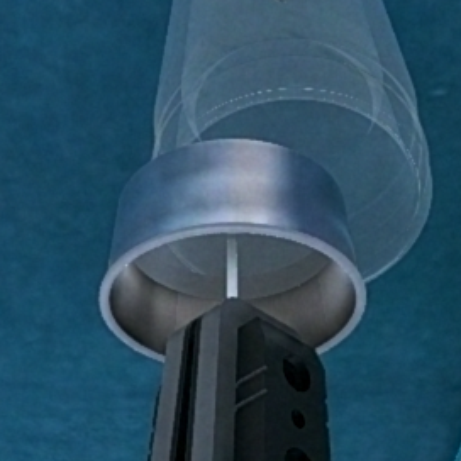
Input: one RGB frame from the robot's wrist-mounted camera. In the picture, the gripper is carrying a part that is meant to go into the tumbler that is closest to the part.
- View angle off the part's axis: 52°
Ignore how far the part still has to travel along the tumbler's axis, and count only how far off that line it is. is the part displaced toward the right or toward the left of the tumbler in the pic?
toward the left
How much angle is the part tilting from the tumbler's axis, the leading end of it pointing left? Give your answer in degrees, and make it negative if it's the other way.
1
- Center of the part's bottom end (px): x=231, y=217
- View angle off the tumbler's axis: 40°
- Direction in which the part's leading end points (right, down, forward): [0.00, -0.70, 0.71]
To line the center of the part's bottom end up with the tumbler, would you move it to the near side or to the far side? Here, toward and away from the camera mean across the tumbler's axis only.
Far side
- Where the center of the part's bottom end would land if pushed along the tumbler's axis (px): x=231, y=193
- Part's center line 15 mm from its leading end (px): x=232, y=277
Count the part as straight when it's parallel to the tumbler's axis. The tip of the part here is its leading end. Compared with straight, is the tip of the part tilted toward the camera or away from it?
The tip is tilted 11° toward the camera.
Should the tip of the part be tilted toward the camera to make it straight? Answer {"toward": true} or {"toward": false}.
{"toward": false}
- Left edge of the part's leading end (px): x=118, y=221
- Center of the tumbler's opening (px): x=291, y=205
